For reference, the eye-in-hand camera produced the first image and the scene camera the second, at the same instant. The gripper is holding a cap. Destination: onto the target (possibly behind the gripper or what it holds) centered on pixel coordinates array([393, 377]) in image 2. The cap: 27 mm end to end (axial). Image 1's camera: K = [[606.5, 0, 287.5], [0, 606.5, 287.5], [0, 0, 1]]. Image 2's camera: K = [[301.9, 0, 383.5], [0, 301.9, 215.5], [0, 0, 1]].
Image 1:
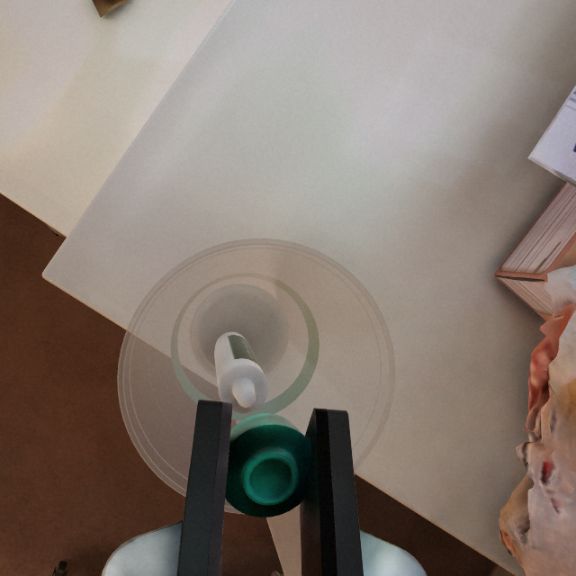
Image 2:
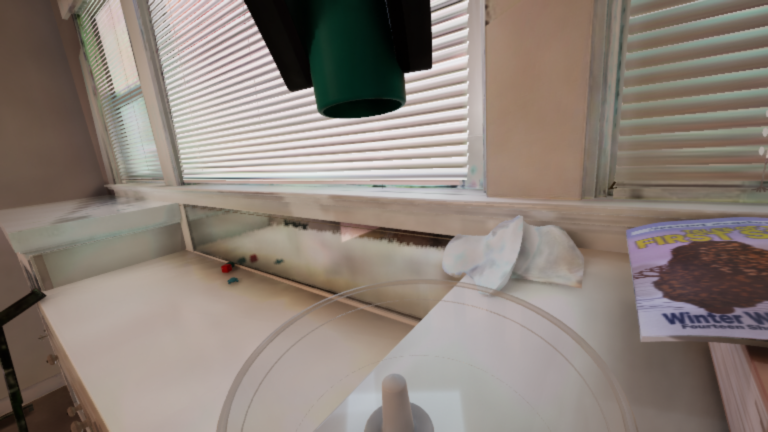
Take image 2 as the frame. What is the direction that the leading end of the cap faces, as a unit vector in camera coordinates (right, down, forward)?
[0.12, 0.99, 0.11]
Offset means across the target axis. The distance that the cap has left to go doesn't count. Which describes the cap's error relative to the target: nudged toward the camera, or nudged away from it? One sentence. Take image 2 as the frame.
It's nudged away from the camera.
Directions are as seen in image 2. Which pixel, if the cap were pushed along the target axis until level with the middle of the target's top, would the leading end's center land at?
[388, 366]
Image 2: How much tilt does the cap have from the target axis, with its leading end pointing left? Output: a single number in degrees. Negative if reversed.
-2
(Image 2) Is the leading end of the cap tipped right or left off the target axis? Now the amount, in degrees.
2 degrees right
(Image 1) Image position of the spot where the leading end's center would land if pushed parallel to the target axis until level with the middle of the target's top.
[243, 388]
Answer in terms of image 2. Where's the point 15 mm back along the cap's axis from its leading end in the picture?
[353, 33]
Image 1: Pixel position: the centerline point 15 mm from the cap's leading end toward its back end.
[266, 464]
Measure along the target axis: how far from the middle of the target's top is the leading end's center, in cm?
6.24 cm
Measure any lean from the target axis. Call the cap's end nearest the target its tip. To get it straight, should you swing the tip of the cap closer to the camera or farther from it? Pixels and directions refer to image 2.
farther
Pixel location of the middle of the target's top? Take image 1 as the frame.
[246, 399]
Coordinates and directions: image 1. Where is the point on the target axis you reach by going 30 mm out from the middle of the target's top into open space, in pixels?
[254, 425]
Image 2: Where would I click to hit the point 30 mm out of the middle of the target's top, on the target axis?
[382, 262]
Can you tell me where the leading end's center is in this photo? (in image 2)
[363, 109]
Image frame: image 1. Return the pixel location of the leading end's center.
[262, 449]
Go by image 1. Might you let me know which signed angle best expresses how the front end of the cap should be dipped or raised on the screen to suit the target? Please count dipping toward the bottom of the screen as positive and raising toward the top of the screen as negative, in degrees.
-7°
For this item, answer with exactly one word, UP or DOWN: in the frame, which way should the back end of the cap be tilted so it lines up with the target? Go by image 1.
DOWN
